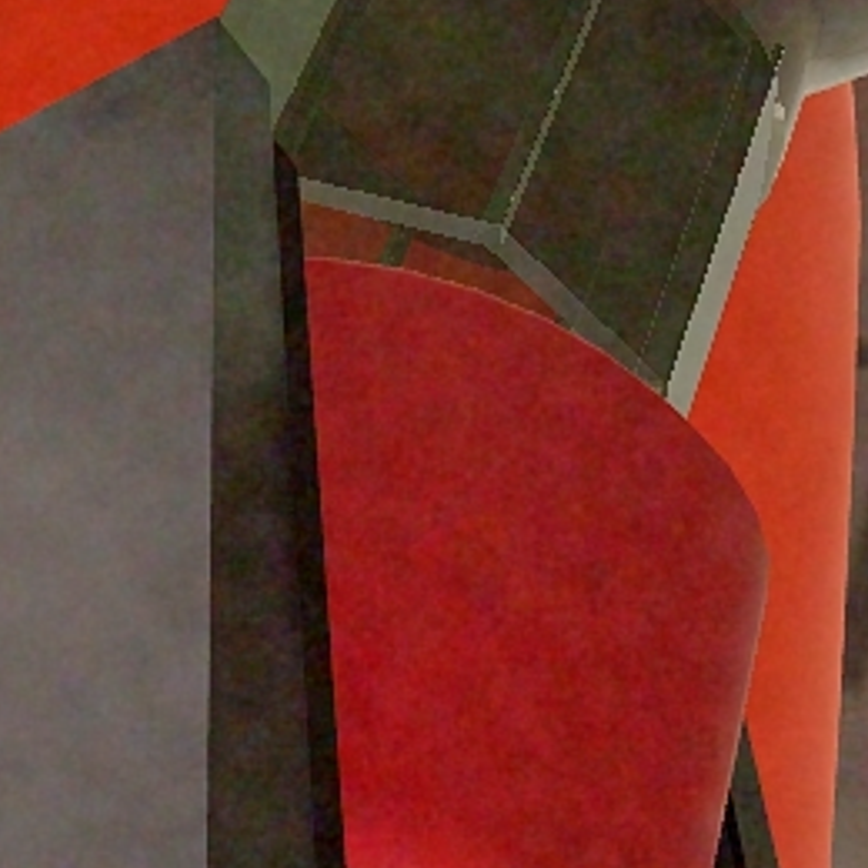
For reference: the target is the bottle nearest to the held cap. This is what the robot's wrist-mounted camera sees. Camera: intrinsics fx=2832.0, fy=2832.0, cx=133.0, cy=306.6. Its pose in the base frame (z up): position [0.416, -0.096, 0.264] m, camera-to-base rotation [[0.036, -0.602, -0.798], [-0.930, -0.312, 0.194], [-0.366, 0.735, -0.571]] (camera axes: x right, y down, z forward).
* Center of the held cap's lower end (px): [392, 474]
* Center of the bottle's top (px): [377, 385]
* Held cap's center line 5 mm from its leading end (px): [362, 573]
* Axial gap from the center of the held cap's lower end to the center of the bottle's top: 4 mm
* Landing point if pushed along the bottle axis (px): [423, 399]
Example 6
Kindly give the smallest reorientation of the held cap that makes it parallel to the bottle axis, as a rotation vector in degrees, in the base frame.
[-4, 1, 0]
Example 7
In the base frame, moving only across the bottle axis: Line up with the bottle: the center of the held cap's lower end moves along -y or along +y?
+y
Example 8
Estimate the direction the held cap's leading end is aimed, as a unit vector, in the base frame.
[0.02, 0.08, -1.00]
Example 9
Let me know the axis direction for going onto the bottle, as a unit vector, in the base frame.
[0.00, 0.00, -1.00]
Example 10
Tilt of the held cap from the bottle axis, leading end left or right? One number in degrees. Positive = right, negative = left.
-5
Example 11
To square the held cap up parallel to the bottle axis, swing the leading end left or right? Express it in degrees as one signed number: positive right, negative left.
5
